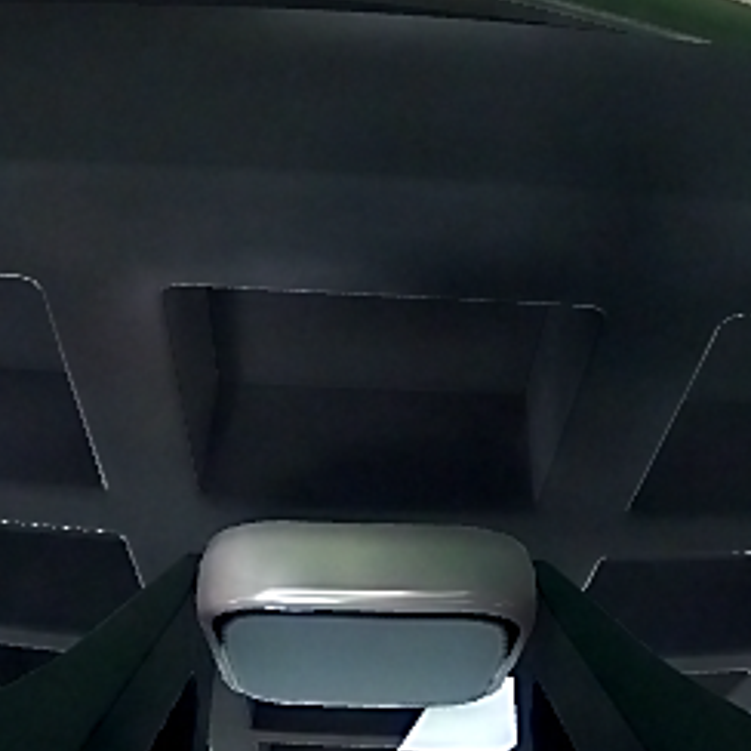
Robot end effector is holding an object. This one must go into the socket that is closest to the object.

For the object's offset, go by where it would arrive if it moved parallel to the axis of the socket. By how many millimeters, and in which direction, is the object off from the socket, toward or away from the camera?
14.8 mm toward the camera
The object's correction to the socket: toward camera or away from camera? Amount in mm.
Away from camera, 14.8 mm.
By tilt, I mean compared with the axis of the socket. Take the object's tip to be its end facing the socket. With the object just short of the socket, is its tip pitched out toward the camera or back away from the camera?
Out toward the camera
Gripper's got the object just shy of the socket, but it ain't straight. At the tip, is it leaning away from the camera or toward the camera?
Toward
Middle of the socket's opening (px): (375, 422)
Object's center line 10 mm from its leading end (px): (364, 657)
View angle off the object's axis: 69.0°
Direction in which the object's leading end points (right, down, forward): [0.02, -0.79, 0.61]
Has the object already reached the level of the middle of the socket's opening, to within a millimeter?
No
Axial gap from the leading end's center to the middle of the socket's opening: 33.4 mm
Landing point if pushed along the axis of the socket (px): (373, 364)
